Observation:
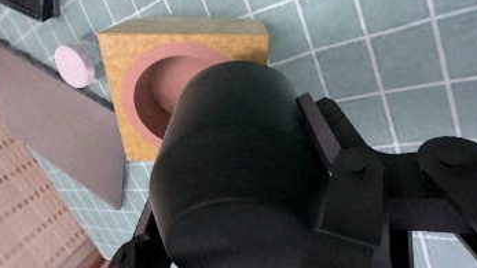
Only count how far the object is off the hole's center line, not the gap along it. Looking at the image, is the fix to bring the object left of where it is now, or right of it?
The fix is to bring it left.

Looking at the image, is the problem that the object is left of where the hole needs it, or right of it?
It's right of it.

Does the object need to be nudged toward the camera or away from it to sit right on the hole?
Away from it

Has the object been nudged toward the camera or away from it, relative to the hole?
Toward it
